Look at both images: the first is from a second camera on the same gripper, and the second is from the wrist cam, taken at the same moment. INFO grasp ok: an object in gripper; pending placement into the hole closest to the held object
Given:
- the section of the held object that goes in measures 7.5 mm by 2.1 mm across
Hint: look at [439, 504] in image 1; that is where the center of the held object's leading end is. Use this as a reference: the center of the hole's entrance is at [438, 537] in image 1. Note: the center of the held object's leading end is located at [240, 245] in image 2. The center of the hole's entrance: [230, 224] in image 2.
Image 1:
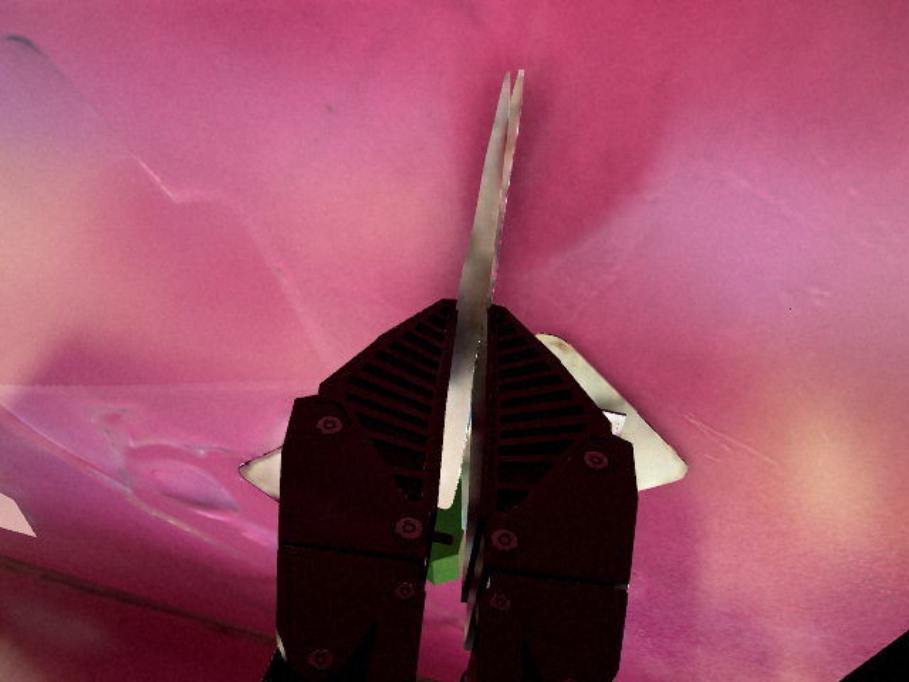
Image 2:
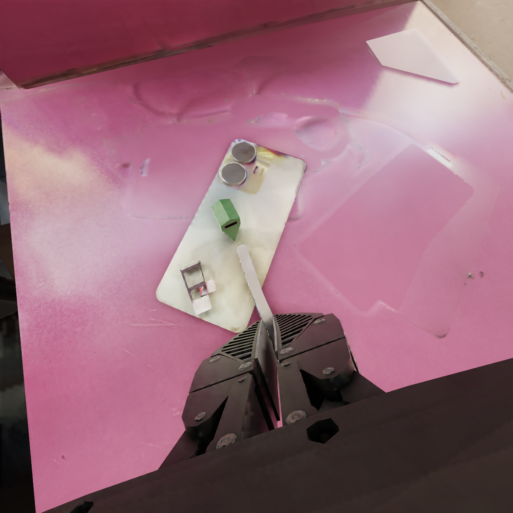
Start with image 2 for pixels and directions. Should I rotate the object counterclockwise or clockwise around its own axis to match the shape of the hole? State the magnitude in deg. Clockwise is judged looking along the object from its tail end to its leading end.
5.4° counterclockwise

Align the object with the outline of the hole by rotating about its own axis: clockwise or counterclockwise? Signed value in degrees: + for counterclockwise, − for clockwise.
5.4

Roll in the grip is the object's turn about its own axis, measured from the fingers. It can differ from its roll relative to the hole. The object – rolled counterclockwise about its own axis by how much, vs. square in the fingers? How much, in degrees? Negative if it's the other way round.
-14.2

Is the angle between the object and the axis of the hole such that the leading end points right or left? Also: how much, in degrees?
7.2° right

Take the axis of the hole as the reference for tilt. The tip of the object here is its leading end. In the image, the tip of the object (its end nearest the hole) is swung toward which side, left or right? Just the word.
right

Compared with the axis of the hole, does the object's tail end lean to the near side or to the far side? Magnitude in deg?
5.4° to the far side

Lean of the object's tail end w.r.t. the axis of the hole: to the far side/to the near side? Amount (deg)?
5.4° to the far side

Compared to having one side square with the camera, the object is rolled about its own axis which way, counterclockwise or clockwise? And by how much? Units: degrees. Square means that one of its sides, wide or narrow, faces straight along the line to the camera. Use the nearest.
Unclear from this view: probably between 25.0° clockwise and 18.0° counterclockwise. A closer look or another angle would help.

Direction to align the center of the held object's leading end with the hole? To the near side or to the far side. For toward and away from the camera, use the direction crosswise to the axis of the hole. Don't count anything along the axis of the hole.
Near side

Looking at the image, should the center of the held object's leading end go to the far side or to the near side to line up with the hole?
Near side

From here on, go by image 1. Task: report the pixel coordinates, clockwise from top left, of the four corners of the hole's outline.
[426, 529], [454, 535], [451, 545], [423, 539]

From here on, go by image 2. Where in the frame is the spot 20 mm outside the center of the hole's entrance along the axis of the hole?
[243, 248]

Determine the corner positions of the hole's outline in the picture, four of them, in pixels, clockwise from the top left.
[224, 226], [236, 221], [236, 223], [225, 228]

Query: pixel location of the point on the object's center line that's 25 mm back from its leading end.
[252, 279]

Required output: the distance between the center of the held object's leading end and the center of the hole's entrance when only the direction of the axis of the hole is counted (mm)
16.0

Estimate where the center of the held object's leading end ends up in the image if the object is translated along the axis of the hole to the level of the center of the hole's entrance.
[230, 226]

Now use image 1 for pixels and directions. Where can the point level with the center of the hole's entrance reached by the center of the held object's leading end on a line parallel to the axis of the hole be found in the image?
[441, 530]

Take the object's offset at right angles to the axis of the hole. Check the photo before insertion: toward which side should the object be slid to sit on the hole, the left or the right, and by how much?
The left, 1.0 mm

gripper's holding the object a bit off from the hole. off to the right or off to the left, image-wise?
to the right

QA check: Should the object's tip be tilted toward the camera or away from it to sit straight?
The tip should be tilted 4.0° away from the camera.

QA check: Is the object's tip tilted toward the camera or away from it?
The tip is tilted 4.0° toward the camera.
